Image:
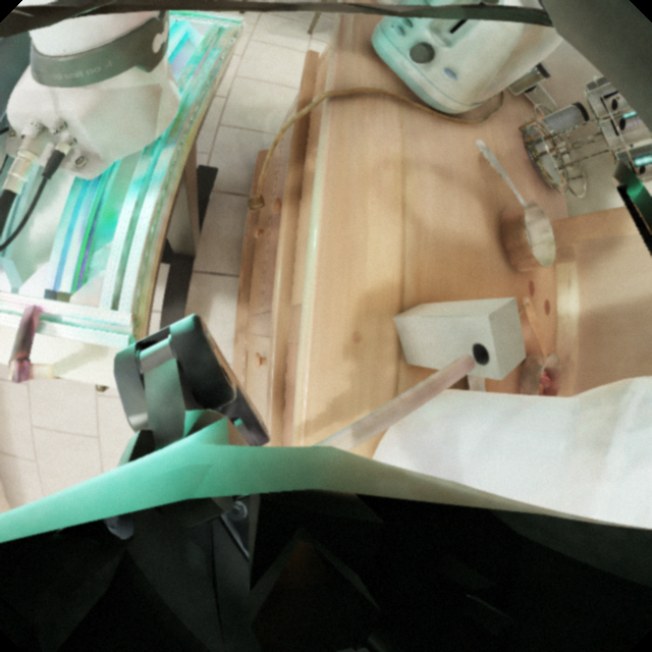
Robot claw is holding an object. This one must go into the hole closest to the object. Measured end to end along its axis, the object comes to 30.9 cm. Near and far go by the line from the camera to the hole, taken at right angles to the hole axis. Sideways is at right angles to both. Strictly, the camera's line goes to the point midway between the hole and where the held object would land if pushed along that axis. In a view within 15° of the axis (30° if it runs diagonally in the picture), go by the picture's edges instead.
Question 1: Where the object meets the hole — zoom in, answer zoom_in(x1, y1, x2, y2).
zoom_in(410, 320, 520, 430)
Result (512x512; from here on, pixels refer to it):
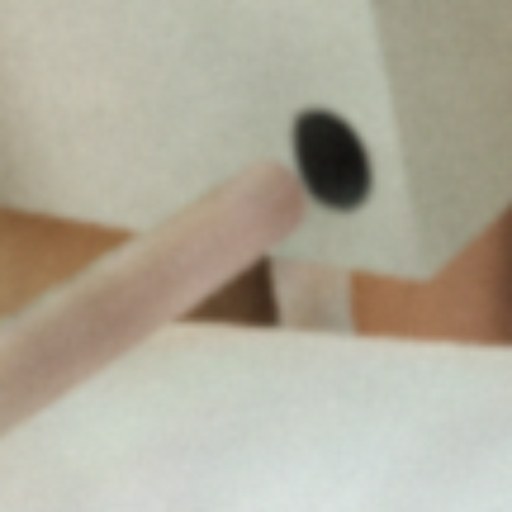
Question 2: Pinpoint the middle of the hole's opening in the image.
[329, 160]
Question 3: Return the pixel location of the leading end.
[285, 186]
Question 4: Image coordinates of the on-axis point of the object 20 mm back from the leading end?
[185, 260]
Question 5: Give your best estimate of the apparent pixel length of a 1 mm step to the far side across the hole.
4.9
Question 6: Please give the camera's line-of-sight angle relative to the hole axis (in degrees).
46
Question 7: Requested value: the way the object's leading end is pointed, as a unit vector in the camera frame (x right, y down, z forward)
[0.87, -0.42, 0.27]
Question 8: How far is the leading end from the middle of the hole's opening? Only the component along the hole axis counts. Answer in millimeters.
9.8 mm
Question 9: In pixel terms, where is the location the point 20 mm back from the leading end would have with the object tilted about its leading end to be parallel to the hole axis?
[191, 253]
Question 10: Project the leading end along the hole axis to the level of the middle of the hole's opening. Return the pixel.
[327, 156]
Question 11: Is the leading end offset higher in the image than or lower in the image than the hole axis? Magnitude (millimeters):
0.6 mm higher
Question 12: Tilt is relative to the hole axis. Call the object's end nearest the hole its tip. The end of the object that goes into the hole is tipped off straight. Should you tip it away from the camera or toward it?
away
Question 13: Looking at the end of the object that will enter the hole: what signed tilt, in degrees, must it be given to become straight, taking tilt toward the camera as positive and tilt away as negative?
-6°
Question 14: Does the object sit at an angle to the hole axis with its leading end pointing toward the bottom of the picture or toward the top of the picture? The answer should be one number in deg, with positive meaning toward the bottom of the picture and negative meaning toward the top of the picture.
-1
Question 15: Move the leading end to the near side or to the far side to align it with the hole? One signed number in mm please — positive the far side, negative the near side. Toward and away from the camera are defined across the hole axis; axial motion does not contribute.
0.0
